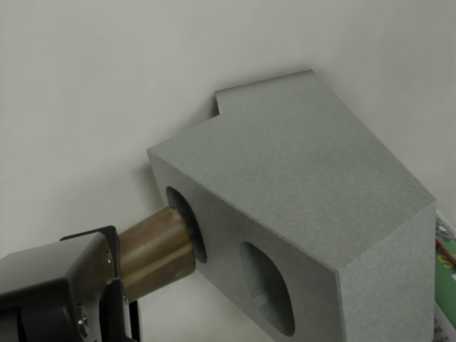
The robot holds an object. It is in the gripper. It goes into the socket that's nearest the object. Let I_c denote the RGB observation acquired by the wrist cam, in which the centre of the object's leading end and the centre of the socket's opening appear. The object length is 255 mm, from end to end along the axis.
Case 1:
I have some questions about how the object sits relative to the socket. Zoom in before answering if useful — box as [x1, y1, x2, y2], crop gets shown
[70, 100, 260, 290]
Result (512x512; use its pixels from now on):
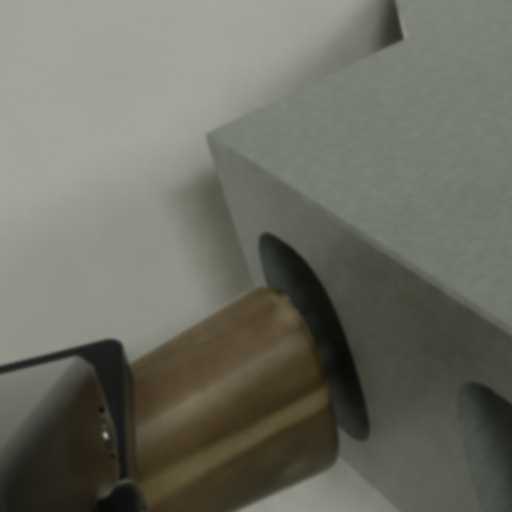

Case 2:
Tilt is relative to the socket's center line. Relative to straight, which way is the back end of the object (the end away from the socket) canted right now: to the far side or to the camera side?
Camera side

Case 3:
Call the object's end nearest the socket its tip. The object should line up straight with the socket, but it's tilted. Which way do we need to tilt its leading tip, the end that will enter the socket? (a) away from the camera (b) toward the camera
b

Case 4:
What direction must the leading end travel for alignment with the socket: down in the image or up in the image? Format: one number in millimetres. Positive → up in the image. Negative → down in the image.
4.1

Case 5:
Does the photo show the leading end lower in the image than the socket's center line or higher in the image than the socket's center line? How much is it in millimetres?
lower, 4.1 mm

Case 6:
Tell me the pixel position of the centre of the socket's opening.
(313, 339)

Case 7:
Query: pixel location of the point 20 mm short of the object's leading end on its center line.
(192, 432)

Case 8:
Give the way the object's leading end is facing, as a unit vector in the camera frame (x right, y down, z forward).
[0.80, -0.37, 0.46]

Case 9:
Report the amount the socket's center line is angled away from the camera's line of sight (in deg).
73 degrees

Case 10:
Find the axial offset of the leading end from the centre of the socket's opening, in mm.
4.3 mm

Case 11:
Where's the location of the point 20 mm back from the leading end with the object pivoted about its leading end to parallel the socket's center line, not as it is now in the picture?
(193, 438)

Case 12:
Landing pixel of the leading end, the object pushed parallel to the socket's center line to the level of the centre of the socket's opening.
(325, 361)
